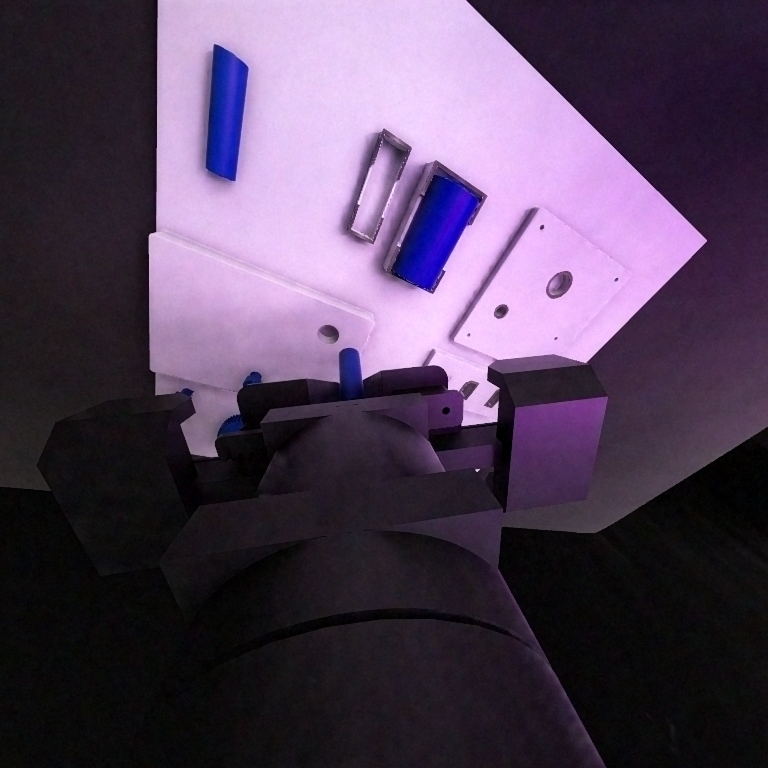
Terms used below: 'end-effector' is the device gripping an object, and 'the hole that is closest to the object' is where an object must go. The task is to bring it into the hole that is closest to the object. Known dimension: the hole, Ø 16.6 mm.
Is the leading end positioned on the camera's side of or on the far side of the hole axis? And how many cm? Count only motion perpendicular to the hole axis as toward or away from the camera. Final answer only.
far side, 0.72 cm
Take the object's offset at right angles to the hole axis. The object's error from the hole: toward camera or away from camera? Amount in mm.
Away from camera, 7.2 mm.
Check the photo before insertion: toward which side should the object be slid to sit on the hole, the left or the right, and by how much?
The left, 16.3 mm
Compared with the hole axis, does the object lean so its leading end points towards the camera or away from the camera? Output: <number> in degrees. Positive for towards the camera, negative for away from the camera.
11.8
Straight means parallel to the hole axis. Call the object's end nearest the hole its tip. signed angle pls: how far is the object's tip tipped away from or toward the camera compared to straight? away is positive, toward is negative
-11.8°
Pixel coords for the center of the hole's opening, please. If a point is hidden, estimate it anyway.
(328, 335)
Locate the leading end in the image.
(349, 355)
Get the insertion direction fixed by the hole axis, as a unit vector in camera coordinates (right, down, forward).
[-0.13, -0.58, 0.80]
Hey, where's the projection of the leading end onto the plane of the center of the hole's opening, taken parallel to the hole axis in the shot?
(348, 344)
